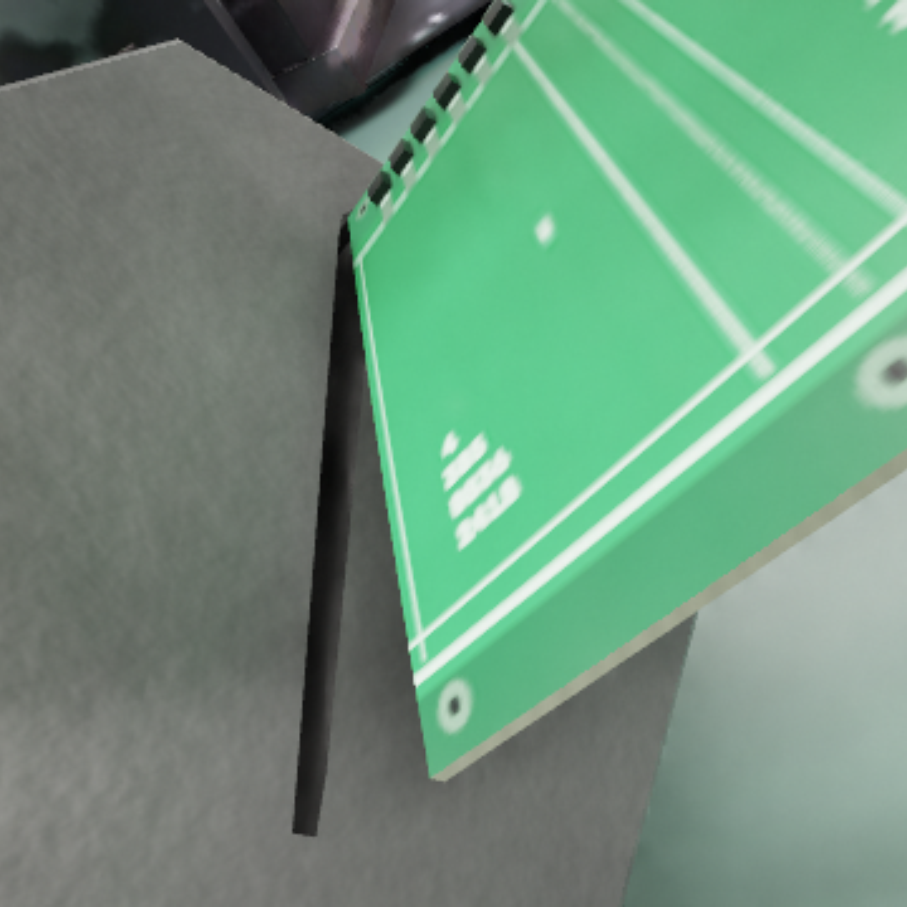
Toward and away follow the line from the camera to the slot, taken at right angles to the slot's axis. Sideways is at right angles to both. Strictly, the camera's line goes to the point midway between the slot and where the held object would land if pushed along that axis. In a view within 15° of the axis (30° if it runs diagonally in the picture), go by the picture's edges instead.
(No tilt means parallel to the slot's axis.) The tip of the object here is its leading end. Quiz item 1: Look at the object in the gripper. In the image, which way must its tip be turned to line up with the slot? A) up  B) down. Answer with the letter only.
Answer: A
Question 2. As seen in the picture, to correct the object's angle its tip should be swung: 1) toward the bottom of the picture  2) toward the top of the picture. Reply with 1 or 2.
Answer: 2
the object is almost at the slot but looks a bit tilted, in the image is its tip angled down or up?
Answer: its tip is angled down.
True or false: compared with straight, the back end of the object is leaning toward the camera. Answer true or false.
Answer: false
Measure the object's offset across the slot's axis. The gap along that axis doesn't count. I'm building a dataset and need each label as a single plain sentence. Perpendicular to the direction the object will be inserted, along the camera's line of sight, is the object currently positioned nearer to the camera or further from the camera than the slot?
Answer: It is positioned nearer to the camera.
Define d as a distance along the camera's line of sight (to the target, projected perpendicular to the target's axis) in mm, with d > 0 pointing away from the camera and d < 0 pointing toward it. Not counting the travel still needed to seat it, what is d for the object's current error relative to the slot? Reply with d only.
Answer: -2.8
